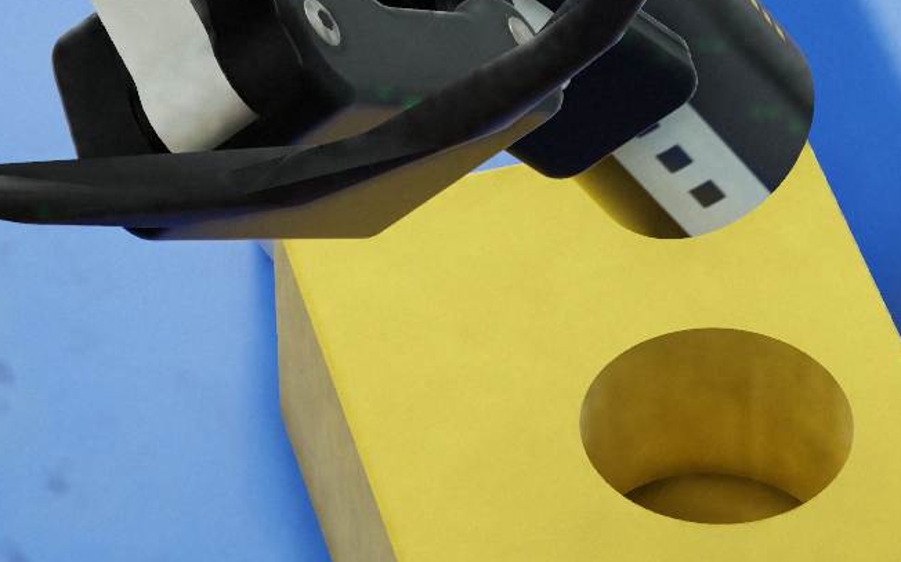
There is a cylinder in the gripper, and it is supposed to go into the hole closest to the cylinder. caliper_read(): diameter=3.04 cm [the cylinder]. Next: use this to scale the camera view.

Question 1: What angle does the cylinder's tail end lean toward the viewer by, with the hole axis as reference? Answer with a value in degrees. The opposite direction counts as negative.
+18
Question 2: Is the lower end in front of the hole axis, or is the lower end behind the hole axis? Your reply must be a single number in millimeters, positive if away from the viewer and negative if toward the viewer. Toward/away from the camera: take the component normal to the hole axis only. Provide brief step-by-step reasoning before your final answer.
Lower end at (701, 129), hole at (716, 424)
Gap along the axis ≈ 40.4 mm
Pushed straight in, it lands at (692, 366)
Its miss has a component of 56.6 px away from the viewer
Scale that way ≈ 5.73 px/mm
Offset = 56.6 / 5.73 = 9.9 mm
Final answer: +9.9
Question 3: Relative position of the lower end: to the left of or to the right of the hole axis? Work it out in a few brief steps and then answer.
Lower end at (701, 129), hole at (716, 424)
Gap along the axis ≈ 40.4 mm
Pushed straight in, it lands at (692, 366)
Its miss has a component of 26.4 px to the left
Scale that way ≈ 8.05 px/mm
Offset = 26.4 / 8.05 = 3.3 mm
Final answer: Left
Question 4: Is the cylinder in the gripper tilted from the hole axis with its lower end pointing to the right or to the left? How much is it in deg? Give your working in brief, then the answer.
Lower end at (701, 129)
10 mm back along its center line: (665, 90)
If it were straight, that would be at (704, 67)
The difference has a component of 37.3 px to the left
At about 8.47 px/mm, that's 37.3 / 8.47 = 4.4 mm
Its tail end leans asin(4.4 / 10) = 26° that way, so its lower end points to the right
Final answer: 26° right
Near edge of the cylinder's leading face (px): (713, 236)
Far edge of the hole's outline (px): (720, 327)
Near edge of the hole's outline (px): (712, 524)
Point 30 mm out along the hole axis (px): (724, 250)
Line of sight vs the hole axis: 44°
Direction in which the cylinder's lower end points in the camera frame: [0.47, 0.42, 0.78]
